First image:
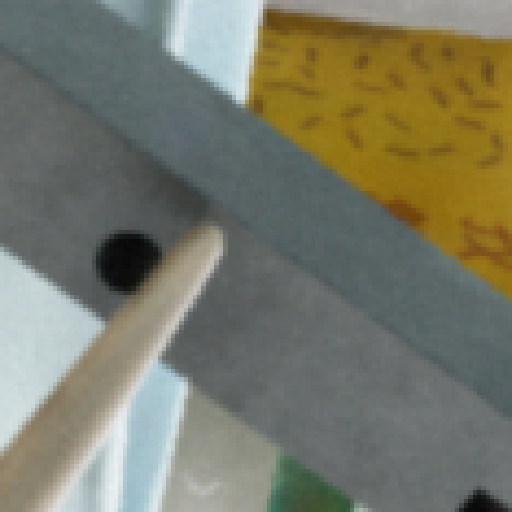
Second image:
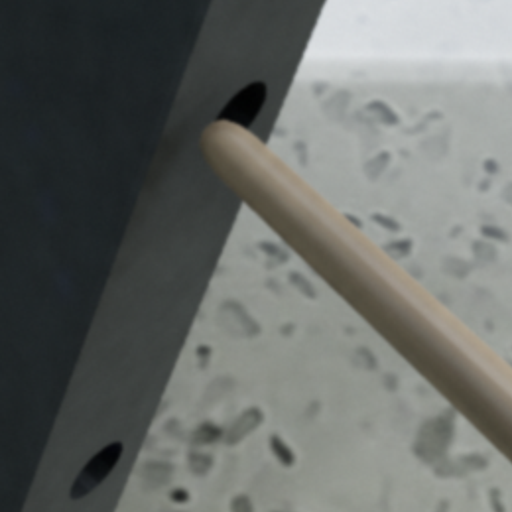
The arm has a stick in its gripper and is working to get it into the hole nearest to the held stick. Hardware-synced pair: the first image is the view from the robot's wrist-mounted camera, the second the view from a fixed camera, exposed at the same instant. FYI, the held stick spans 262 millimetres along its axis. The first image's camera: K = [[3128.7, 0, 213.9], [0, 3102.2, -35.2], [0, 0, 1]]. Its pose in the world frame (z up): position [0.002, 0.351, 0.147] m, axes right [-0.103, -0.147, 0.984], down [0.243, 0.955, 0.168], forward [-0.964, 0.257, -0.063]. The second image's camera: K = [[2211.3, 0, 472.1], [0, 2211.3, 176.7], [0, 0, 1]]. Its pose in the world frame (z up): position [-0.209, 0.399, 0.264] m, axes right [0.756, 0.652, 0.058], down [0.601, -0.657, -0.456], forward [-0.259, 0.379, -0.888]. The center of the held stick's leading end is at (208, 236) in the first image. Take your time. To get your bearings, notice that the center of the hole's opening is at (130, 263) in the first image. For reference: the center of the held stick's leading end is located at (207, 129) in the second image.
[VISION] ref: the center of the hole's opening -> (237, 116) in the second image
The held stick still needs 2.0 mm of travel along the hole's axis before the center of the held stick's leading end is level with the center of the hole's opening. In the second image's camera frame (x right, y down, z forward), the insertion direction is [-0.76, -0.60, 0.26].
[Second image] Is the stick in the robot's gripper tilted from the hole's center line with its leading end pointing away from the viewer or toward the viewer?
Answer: Toward
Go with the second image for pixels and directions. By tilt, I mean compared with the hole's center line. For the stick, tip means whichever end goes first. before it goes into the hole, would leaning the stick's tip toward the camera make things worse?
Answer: yes
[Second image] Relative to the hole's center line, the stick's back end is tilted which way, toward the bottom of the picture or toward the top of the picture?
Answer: Down
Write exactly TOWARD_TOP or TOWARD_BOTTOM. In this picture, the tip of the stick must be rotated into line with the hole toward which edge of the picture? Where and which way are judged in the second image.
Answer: TOWARD_BOTTOM
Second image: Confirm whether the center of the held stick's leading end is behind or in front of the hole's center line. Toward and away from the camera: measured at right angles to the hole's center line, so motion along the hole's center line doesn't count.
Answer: In front
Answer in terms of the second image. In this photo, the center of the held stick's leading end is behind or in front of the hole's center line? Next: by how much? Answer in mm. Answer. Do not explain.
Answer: 7.9 mm in front
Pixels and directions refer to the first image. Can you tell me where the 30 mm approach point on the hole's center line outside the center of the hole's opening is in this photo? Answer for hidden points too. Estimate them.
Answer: (82, 386)
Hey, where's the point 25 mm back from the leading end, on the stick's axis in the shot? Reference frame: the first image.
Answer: (146, 321)
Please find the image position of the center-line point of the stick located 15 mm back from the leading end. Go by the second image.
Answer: (368, 280)
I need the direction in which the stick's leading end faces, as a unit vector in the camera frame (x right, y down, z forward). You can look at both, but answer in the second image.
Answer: [-0.73, -0.66, 0.18]
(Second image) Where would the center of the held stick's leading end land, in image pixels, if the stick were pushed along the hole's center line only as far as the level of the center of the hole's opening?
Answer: (186, 111)
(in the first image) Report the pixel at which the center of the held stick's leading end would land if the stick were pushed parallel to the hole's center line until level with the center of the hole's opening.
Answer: (210, 229)
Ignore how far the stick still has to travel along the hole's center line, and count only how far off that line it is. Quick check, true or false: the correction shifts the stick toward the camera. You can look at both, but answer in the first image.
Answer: False
